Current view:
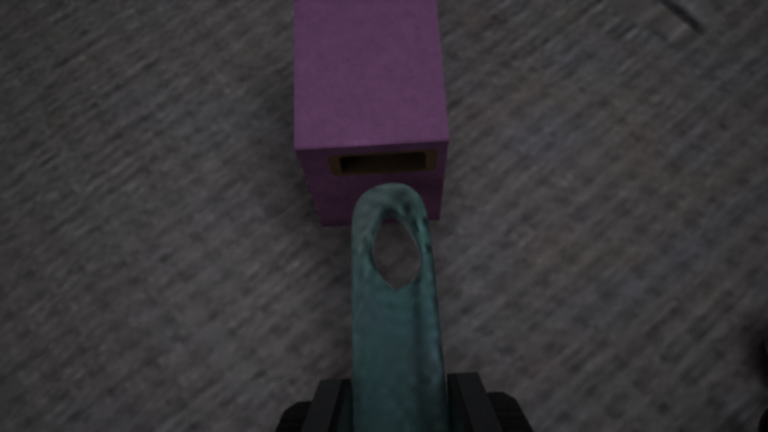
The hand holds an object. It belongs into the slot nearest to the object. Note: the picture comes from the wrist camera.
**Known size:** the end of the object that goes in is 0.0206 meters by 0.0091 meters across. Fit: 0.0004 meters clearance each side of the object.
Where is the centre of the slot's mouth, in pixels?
(383, 163)
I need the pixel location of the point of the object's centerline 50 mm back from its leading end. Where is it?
(401, 392)
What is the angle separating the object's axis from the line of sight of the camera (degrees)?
72°
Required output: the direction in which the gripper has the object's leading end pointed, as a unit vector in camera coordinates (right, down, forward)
[-0.05, -0.96, 0.26]
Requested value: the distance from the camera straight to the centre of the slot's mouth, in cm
16.9 cm
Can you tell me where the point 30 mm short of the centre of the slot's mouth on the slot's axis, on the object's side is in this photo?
(389, 278)
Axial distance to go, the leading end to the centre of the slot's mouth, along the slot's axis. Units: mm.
5 mm
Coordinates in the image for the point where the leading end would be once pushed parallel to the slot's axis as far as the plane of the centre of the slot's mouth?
(388, 167)
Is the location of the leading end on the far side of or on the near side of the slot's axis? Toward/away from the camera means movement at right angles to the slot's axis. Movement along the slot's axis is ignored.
Far side
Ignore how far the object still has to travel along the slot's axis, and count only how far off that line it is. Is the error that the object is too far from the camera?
Yes
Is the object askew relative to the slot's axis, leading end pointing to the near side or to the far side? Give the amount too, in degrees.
Near side, 6°
